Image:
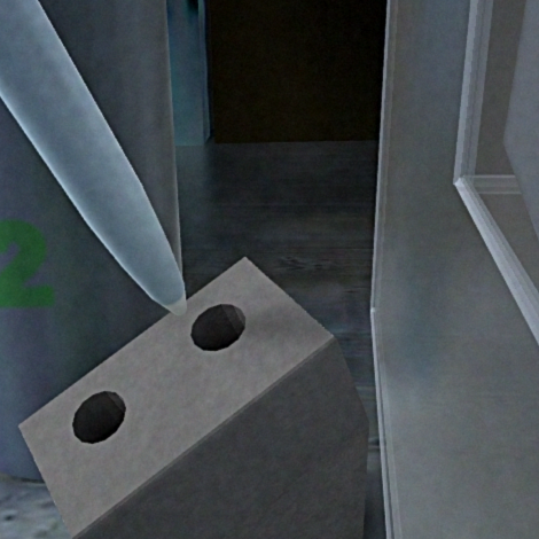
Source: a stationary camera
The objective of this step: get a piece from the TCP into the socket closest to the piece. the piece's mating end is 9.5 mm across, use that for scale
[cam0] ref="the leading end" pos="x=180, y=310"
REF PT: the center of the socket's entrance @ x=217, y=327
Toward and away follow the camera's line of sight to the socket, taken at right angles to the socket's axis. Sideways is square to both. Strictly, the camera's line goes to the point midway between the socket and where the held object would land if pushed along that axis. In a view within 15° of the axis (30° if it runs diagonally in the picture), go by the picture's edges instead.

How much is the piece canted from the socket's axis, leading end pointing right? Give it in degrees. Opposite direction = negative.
0

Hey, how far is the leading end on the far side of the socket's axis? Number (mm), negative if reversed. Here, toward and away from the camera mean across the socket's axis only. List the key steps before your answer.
Leading end at x=180, y=310, socket at x=217, y=327
Gap along the axis ≈ 7.4 mm
Pushed straight in, it lands at x=194, y=332
Its miss has a component of 7.3 px away from the camera
Scale that way ≈ 3.78 px/mm
Offset = 7.3 / 3.78 = 1.9 mm
Final answer: 1.9

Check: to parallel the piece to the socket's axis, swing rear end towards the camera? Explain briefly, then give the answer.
Leading end at x=180, y=310
50 mm back along its center line: x=54, y=106
If it were straight, that would be at x=47, y=96
The difference has a component of 11.6 px towards the camera
At about 3.28 px/mm, that's 11.6 / 3.28 = 3.5 mm
Its rear end leans asin(3.5 / 50) = 4° that way, so its leading end points away from the camera
Final answer: No
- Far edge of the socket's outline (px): x=206, y=309
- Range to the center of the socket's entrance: 13.9 cm
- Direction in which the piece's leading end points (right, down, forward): [0.35, 0.58, 0.74]
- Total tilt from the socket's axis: 4 degrees
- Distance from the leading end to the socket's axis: 4.9 mm
